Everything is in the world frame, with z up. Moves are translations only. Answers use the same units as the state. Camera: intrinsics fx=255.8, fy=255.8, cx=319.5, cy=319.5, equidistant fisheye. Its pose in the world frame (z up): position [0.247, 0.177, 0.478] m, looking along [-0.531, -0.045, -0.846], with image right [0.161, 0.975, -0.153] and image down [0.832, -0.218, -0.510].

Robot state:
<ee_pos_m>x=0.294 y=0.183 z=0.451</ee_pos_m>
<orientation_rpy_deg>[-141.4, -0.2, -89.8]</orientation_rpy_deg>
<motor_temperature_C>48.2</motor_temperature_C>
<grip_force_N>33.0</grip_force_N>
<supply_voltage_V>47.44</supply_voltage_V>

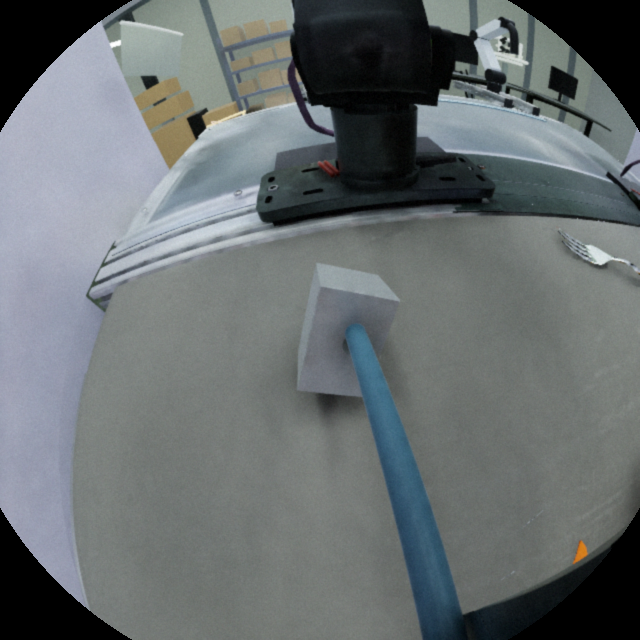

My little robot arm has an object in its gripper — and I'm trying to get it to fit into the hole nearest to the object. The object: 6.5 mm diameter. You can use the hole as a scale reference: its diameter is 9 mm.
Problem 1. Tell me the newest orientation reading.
[-141.4, -0.2, -89.8]
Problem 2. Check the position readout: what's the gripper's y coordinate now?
0.183 m
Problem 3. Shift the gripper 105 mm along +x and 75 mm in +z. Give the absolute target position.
x=0.399 y=0.183 z=0.526
